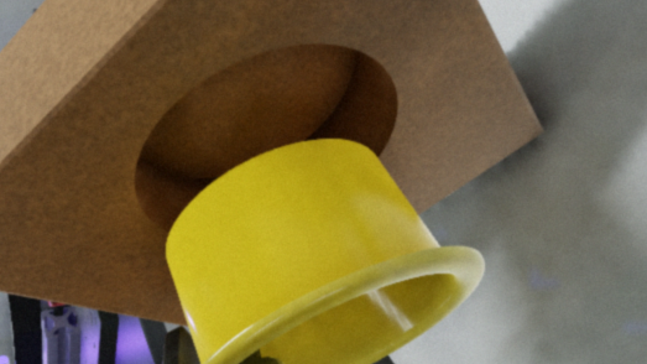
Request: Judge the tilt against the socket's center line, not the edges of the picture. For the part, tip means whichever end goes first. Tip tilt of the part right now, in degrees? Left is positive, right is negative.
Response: +2°
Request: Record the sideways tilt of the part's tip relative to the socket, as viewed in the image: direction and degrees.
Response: Left, 2°
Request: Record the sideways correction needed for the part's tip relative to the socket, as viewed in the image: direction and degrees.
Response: Right, 2°
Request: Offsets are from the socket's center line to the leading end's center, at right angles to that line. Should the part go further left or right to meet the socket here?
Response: right
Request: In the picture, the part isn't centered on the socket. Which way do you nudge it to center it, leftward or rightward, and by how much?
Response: Rightward, 6.2 mm
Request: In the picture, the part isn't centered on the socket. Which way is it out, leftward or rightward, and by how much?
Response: Leftward, 6.2 mm
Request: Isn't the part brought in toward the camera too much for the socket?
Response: No
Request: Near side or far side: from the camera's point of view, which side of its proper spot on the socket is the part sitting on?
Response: Far side
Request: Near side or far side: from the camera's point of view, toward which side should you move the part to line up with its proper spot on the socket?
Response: Near side
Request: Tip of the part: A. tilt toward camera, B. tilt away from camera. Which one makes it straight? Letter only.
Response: B
